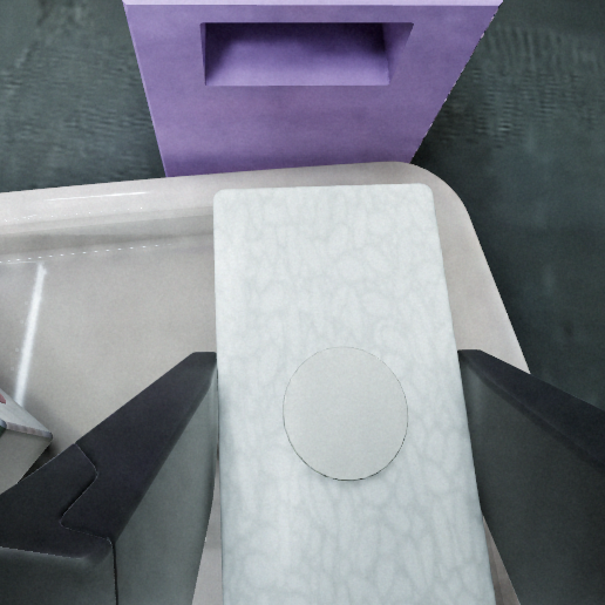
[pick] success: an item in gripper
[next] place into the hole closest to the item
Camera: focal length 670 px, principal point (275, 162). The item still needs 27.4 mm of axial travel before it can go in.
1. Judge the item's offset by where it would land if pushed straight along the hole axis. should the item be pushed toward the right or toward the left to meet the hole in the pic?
toward the left

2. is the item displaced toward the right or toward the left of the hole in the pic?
toward the right

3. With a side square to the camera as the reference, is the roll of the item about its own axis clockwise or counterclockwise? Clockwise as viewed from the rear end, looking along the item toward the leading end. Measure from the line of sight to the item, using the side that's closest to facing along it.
clockwise

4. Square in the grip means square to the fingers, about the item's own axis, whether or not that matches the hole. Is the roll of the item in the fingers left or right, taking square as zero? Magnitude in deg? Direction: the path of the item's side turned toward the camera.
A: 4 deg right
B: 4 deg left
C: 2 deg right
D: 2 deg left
A

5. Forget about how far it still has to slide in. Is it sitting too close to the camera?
No

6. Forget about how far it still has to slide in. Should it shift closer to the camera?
Yes

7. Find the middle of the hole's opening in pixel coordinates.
(302, 56)

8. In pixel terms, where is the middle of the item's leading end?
(316, 205)

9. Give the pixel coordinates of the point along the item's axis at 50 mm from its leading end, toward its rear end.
(342, 521)

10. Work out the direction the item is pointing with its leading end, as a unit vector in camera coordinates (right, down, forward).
[-0.05, -0.92, 0.40]

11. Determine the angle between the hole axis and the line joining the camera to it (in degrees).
57 deg

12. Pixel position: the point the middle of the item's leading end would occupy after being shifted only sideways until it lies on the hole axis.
(311, 192)

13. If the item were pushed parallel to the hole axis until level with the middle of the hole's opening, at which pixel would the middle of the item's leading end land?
(307, 74)
